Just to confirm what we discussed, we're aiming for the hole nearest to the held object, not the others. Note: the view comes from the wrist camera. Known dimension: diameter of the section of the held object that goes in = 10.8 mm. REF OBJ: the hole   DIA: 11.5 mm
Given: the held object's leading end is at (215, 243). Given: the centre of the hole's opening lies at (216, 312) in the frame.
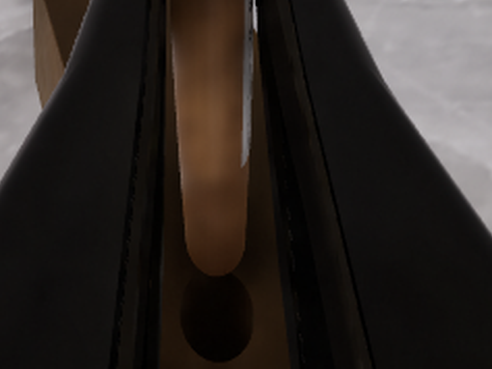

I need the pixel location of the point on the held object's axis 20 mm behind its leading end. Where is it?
(214, 158)
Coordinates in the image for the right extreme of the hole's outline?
(254, 315)
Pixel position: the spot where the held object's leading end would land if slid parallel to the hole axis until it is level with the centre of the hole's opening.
(215, 258)
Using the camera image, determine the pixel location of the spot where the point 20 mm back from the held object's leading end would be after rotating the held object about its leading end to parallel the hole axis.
(215, 133)
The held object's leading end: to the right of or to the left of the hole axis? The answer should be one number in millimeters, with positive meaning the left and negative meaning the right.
0.2
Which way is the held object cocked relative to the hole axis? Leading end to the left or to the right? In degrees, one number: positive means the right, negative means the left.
0.6
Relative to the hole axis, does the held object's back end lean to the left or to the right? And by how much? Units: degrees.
0.6° left
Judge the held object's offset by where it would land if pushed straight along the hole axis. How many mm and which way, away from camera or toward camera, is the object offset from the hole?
7.2 mm away from the camera.
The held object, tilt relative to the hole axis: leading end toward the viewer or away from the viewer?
Away
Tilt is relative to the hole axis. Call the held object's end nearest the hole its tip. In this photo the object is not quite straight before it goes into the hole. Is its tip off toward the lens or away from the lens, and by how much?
Away from the lens, 10.8°
